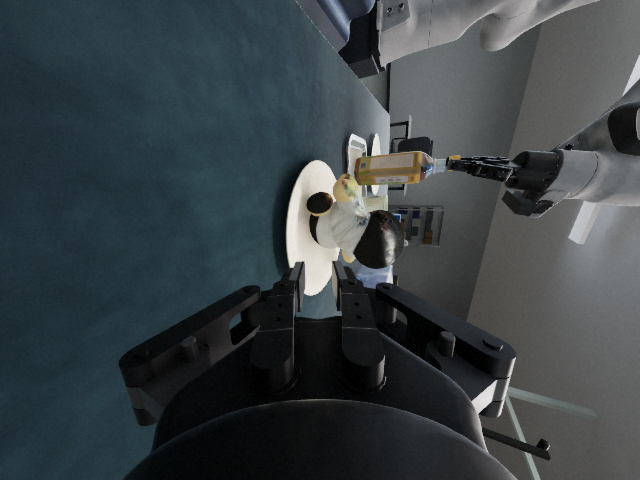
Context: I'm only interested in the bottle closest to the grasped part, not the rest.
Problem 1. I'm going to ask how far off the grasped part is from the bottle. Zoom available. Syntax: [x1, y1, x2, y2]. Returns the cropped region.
[410, 110, 510, 210]
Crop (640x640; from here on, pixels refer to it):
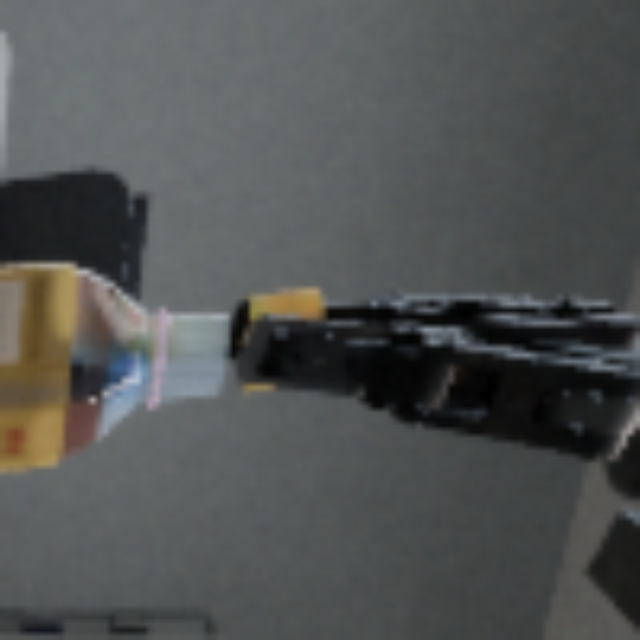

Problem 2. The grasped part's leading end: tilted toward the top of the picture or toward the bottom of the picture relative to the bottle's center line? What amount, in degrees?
down, 4 degrees

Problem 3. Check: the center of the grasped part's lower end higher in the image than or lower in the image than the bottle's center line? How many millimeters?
higher, 2 mm
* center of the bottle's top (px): (222, 354)
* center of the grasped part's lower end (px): (244, 345)
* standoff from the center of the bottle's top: 8 mm
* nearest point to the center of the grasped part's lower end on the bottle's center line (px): (247, 352)
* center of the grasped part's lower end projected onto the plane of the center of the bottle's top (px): (219, 347)
